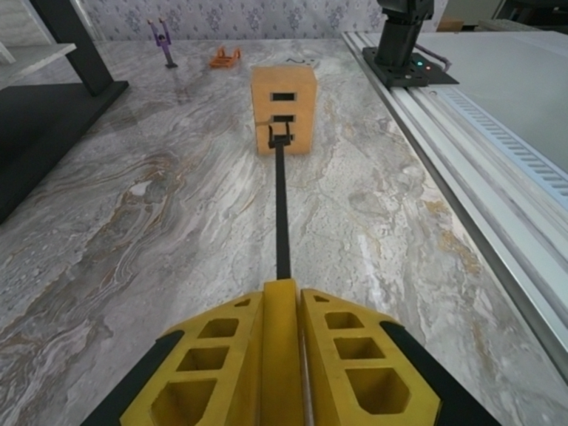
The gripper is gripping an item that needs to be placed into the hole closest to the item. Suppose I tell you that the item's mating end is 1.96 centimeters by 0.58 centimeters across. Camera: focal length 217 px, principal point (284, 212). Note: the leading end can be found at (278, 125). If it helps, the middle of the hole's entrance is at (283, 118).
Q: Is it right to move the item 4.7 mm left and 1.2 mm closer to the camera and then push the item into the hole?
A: No. That move goes the wrong way. Roll the item 11 degrees clockwise, as seen from its rear end. Shift the item 4.7 mm right and 1.2 mm closer to the camera. Then push it straight in.
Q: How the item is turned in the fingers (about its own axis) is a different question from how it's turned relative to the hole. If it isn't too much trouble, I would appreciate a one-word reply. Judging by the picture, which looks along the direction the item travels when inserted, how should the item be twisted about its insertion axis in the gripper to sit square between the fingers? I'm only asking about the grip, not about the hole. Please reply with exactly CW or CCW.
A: CW
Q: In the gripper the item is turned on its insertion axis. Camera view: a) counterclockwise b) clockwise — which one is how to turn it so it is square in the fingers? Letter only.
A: b
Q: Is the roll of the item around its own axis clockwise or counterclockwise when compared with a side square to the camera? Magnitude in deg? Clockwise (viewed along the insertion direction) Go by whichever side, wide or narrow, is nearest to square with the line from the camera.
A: 11 degrees counterclockwise
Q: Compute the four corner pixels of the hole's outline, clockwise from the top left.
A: (273, 115), (293, 115), (293, 121), (273, 122)
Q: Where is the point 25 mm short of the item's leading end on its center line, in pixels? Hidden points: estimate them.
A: (279, 139)
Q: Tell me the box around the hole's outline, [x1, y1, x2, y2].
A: [273, 115, 293, 122]
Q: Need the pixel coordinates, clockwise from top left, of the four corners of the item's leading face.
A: (268, 125), (288, 120), (289, 126), (269, 130)
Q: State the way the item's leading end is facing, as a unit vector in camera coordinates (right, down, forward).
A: [-0.03, -0.75, 0.67]
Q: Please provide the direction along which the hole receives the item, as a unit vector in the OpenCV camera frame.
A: [-0.03, -0.77, 0.64]
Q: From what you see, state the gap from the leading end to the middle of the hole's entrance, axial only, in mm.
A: 11.1
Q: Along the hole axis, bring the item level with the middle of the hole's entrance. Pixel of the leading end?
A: (278, 120)
